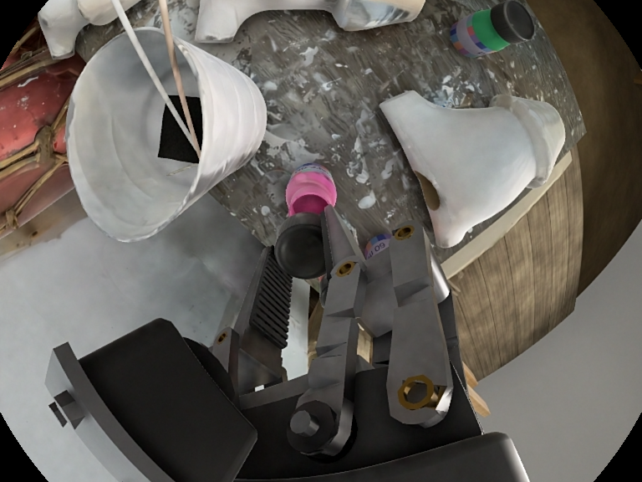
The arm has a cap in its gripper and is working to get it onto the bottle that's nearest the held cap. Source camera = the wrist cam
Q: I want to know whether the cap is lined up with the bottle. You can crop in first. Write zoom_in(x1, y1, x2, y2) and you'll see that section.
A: zoom_in(250, 160, 380, 290)
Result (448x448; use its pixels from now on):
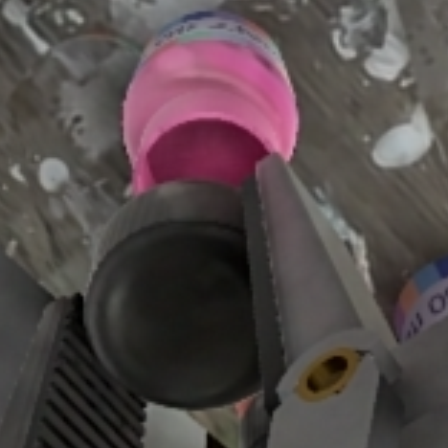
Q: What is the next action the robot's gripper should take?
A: Shift the cap 1.6 mm right and 10.9 mm toward the camera. Then guide it straight on.
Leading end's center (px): [195, 273]
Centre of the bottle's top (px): [208, 184]
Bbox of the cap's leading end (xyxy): [93, 177, 297, 359]
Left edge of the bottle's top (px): [131, 181]
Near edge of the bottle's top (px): [211, 110]
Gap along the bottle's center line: 15.1 mm
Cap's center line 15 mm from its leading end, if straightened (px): [193, 316]
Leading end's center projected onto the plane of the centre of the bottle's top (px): [197, 238]
